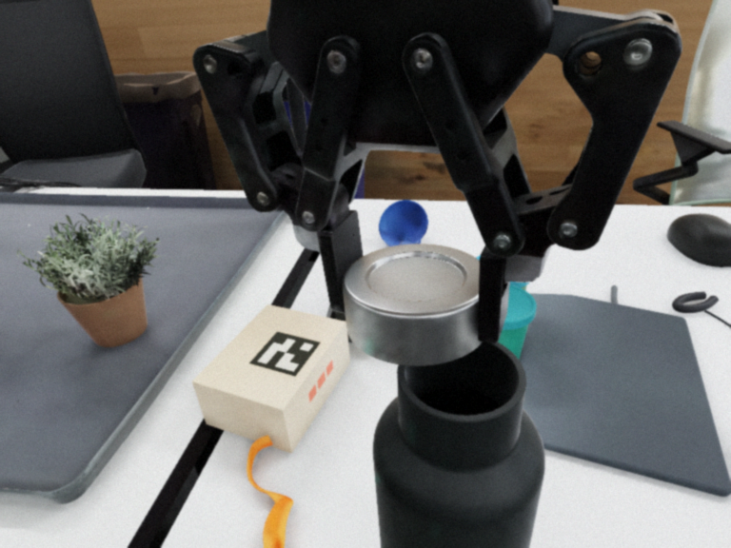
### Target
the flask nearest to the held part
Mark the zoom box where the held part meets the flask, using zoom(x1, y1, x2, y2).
zoom(250, 130, 590, 470)
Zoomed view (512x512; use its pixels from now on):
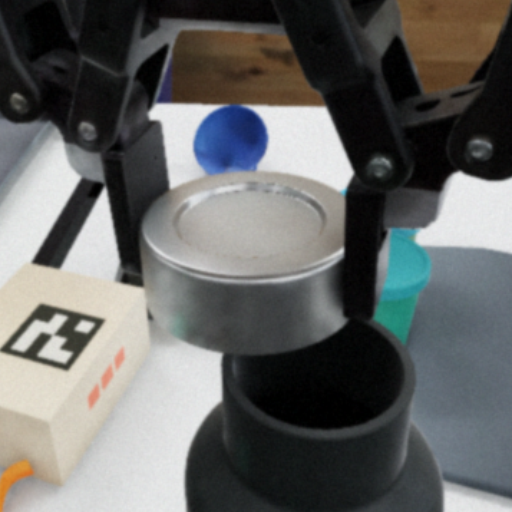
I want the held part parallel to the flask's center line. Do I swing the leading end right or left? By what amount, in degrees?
1 degree left
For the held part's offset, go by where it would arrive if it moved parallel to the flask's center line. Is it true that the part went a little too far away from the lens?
Yes
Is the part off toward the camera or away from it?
away
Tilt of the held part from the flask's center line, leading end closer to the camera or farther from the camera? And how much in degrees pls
4 degrees closer
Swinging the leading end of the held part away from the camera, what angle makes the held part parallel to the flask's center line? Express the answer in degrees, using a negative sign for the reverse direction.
4
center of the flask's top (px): (316, 363)
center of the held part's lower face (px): (250, 288)
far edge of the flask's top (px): (314, 302)
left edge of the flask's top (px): (220, 359)
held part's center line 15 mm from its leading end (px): (249, 240)
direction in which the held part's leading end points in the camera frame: [0.07, 0.87, 0.48]
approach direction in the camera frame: [0.06, 0.84, 0.53]
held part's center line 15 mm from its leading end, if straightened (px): (250, 242)
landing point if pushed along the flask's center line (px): (251, 320)
